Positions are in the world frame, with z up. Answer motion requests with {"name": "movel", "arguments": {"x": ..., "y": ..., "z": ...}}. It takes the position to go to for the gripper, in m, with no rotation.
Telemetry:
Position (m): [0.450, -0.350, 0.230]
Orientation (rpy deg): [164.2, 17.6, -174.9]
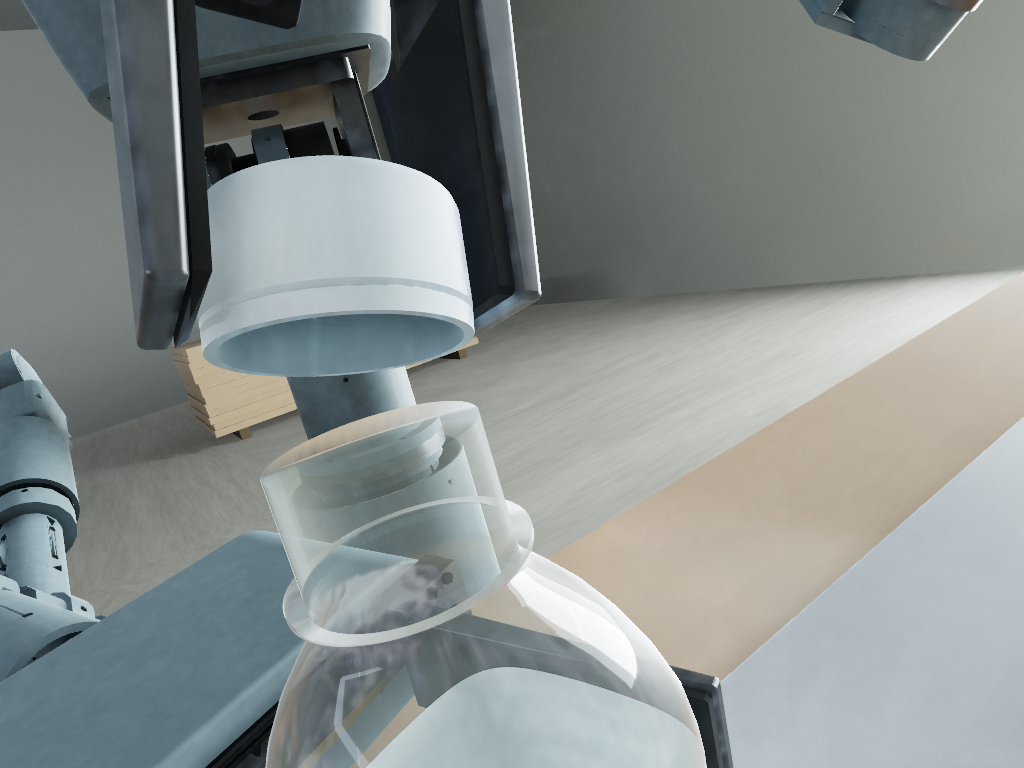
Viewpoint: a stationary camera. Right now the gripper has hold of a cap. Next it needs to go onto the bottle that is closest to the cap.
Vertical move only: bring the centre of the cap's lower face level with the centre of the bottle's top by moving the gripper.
{"name": "movel", "arguments": {"x": 0.450, "y": -0.350, "z": 0.216}}
